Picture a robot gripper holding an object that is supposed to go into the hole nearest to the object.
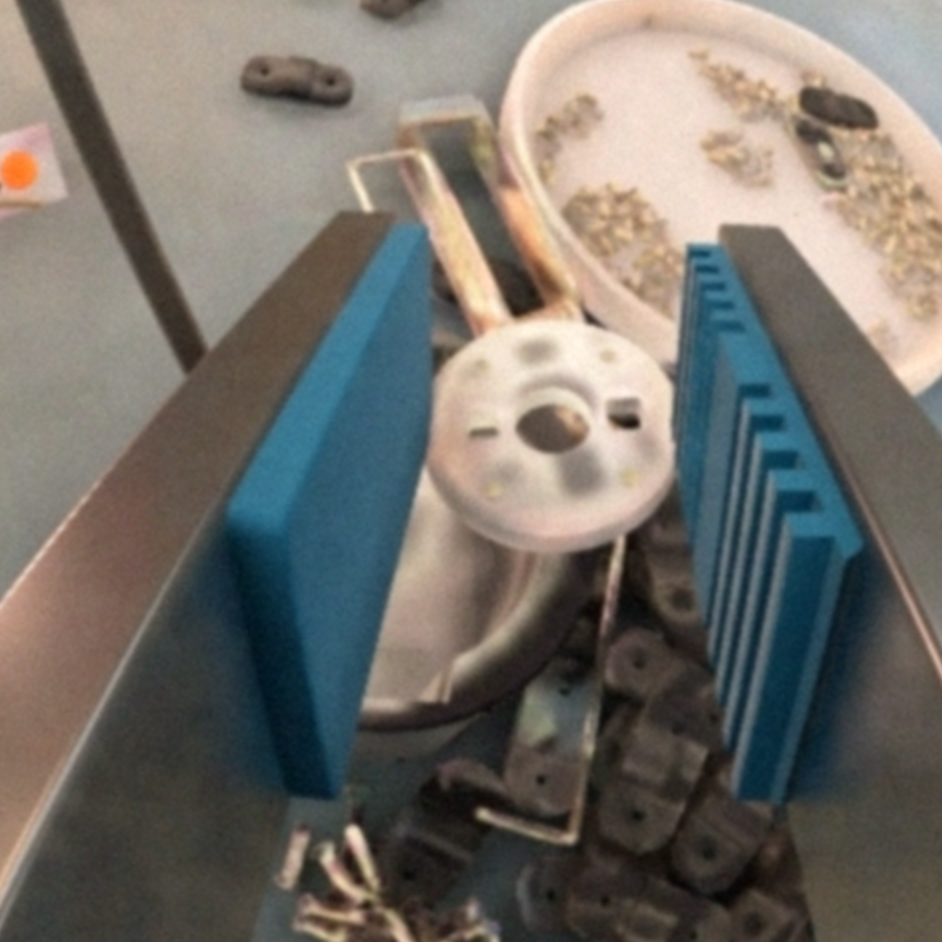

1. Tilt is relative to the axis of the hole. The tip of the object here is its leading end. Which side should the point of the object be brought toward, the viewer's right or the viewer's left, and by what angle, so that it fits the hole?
The viewer's left, 16.0°
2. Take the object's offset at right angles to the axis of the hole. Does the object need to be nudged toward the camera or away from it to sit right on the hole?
Toward it
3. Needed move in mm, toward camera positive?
7.5 mm
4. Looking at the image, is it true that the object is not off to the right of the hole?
No
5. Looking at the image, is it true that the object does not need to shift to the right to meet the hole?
Yes
